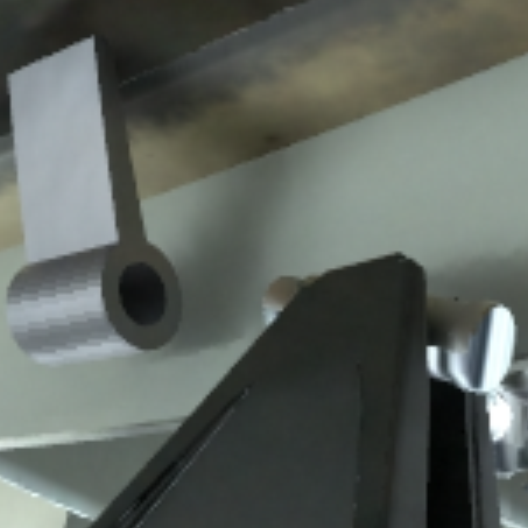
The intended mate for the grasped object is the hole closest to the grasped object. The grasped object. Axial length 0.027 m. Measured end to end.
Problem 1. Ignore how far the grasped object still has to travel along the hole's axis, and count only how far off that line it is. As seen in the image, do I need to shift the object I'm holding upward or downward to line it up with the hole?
upward
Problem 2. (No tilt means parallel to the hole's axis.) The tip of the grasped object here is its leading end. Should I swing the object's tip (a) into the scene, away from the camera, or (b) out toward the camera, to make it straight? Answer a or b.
b
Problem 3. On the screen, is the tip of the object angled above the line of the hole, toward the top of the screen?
Yes
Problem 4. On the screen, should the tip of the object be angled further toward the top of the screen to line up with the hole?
No
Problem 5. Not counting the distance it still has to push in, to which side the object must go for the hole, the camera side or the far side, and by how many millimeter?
To the far side, 7.0 mm.
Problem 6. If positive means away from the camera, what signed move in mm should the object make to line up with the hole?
+7.0 mm
